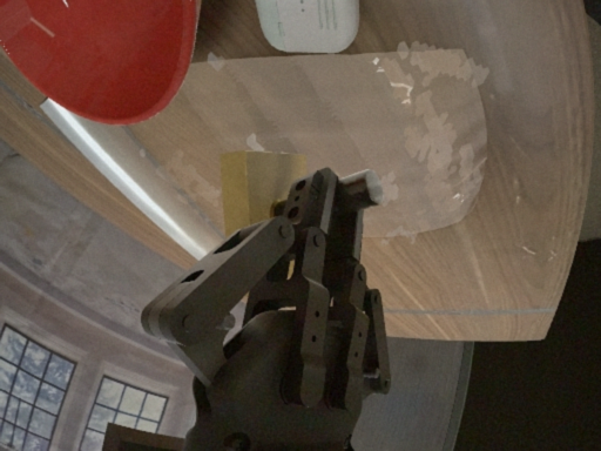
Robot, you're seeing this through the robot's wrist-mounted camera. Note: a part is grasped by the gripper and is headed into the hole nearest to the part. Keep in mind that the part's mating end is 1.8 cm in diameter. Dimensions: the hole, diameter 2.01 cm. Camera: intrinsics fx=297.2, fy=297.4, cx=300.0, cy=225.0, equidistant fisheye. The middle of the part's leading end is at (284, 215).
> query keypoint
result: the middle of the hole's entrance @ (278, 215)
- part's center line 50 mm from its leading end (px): (355, 192)
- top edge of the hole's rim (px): (279, 198)
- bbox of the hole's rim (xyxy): [269, 199, 287, 232]
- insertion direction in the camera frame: [-0.88, -0.04, 0.48]
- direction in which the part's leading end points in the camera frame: [-0.74, 0.21, 0.63]
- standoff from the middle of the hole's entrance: 4.0 mm
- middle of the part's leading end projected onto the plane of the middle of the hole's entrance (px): (278, 215)
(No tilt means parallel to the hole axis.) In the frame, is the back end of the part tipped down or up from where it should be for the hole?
up
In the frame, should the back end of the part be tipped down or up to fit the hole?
down
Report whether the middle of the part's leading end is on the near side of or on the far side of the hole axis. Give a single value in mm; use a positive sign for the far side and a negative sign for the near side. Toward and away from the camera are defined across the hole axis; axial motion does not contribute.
-0.3
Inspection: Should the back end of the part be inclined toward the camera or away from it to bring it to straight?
The back end should be inclined 11.9° away from the camera.
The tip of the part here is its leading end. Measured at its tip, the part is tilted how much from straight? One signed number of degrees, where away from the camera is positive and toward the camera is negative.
+11.9°
